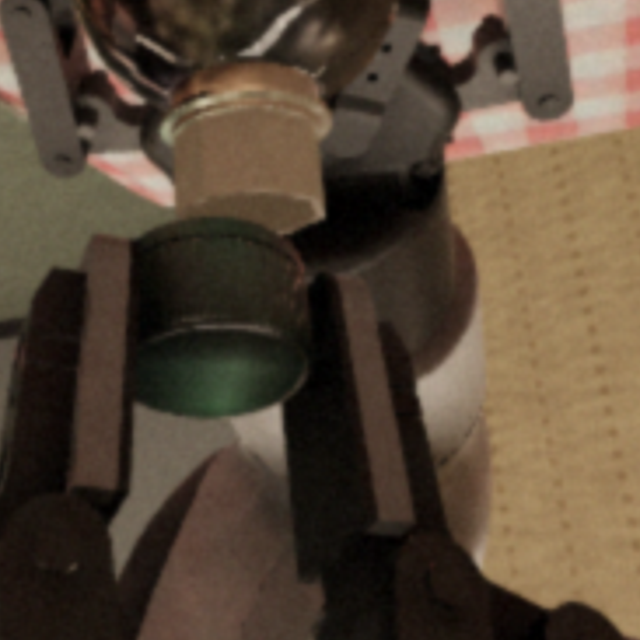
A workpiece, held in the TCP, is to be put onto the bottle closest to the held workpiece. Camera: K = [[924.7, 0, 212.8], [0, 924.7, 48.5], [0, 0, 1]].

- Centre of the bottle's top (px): (251, 215)
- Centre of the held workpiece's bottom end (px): (208, 274)
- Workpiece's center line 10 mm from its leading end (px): (210, 330)
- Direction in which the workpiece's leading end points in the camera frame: [-0.03, -0.66, 0.75]
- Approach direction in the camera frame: [-0.04, -0.87, 0.48]
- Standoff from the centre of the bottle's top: 8 mm
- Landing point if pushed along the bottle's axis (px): (207, 223)
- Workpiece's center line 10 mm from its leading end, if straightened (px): (211, 338)

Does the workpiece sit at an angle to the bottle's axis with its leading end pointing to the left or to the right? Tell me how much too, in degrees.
0 deg

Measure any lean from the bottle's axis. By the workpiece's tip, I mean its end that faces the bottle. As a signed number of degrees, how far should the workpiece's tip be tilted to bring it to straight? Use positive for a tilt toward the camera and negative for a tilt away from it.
+20°

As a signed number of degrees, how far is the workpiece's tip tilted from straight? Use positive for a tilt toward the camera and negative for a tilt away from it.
-20°

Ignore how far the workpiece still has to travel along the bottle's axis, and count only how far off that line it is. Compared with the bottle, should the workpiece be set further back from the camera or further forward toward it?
Further forward
